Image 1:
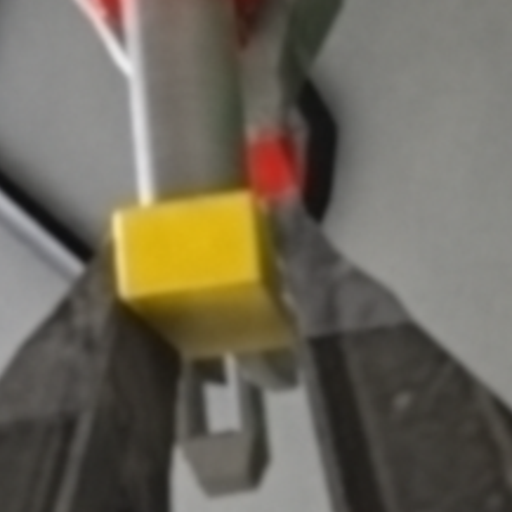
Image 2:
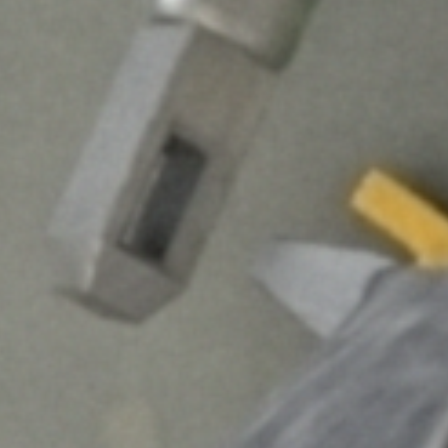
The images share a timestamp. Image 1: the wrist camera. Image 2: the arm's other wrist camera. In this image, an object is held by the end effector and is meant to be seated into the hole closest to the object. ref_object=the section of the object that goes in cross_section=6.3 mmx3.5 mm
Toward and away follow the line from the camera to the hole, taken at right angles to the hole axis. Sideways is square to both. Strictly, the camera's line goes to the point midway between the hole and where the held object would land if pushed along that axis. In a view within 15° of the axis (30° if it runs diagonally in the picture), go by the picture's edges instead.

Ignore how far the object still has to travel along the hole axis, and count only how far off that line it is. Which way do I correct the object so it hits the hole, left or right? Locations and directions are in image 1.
left
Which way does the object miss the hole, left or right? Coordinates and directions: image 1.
right
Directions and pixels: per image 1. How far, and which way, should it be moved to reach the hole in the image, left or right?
7.8 mm left
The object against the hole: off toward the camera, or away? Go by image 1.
toward the camera
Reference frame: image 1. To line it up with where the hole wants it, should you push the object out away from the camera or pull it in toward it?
Push out
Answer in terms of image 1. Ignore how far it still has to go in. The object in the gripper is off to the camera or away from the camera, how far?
To the camera, 4.2 mm.
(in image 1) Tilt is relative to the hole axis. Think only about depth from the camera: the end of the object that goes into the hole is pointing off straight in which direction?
Away from the camera
